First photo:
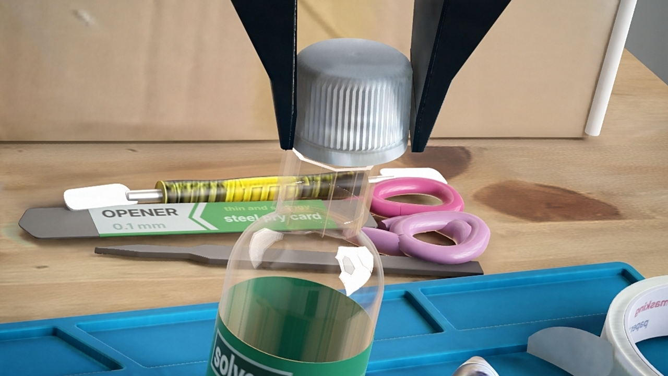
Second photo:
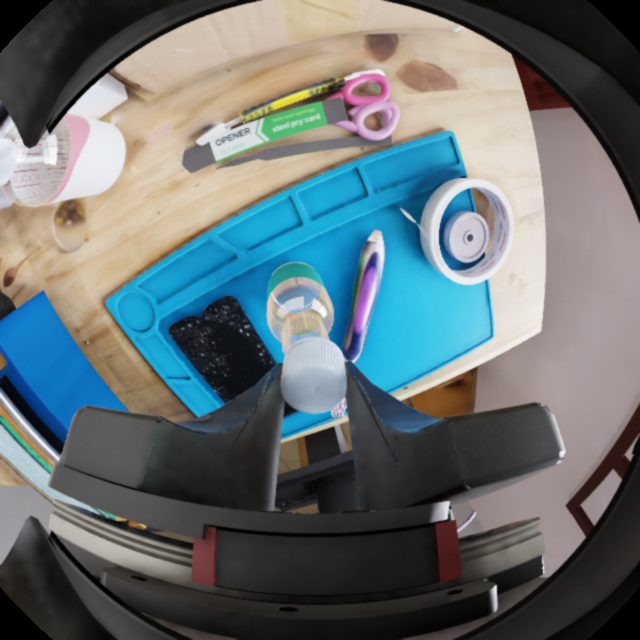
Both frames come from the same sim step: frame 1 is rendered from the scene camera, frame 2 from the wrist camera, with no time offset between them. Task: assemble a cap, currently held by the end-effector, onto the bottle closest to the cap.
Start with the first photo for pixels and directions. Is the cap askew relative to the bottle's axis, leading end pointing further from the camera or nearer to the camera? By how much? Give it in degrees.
0°
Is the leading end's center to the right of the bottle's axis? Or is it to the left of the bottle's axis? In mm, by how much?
right, 3.5 mm
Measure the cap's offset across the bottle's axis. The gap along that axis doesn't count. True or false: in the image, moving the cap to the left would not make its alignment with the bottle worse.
True
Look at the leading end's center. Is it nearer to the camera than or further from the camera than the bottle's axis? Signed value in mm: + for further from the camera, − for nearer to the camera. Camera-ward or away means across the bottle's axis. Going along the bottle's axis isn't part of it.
-4.6
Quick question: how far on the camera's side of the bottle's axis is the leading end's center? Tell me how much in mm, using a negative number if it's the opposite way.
4.6
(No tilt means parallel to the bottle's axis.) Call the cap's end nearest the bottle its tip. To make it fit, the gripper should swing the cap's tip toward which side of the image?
Left
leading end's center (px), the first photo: (348, 140)
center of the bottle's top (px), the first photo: (333, 148)
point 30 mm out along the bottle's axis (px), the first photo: (355, 48)
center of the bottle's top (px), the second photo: (307, 349)
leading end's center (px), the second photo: (314, 362)
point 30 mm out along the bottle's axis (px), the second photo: (314, 385)
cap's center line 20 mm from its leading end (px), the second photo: (313, 386)
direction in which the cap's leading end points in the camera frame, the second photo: [-0.01, -0.43, 0.90]
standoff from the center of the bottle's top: 5.4 mm
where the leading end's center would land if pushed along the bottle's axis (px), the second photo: (312, 357)
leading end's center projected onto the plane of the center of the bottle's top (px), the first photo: (344, 158)
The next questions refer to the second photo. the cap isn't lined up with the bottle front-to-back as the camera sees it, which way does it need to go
forward, toward the camera
